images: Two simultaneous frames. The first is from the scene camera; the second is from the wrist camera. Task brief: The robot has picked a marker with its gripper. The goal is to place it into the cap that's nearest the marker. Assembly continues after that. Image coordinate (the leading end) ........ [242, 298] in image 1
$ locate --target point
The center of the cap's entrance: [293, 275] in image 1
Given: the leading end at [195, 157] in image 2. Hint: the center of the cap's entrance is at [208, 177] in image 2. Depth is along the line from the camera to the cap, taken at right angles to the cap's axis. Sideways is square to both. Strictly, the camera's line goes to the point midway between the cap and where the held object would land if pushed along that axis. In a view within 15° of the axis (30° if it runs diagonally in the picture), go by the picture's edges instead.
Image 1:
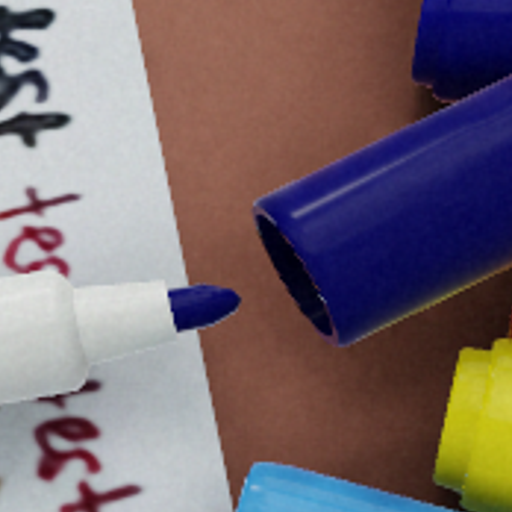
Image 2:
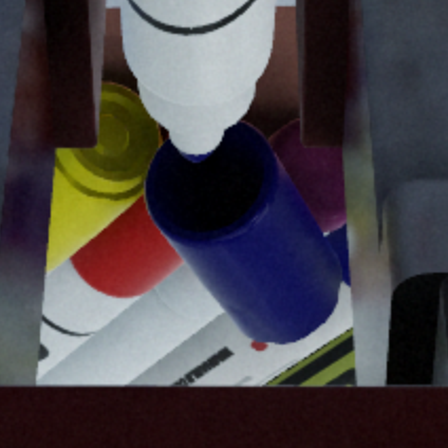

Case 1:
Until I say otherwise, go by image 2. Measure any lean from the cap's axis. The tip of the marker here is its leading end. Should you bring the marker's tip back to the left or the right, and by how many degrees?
The right, 15.2°

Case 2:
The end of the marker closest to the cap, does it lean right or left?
It leans left.

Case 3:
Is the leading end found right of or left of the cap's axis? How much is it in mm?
0 mm

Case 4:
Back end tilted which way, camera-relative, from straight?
Toward the camera.
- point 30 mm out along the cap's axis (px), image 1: [18, 408]
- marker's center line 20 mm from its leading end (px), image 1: [41, 333]
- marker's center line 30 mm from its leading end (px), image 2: [197, 25]
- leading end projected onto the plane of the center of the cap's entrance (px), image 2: [209, 177]
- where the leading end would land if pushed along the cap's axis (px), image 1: [293, 274]

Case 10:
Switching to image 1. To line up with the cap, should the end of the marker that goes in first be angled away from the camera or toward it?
away

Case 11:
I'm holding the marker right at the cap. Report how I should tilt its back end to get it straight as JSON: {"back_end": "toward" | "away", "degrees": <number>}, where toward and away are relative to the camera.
{"back_end": "toward", "degrees": 7.8}
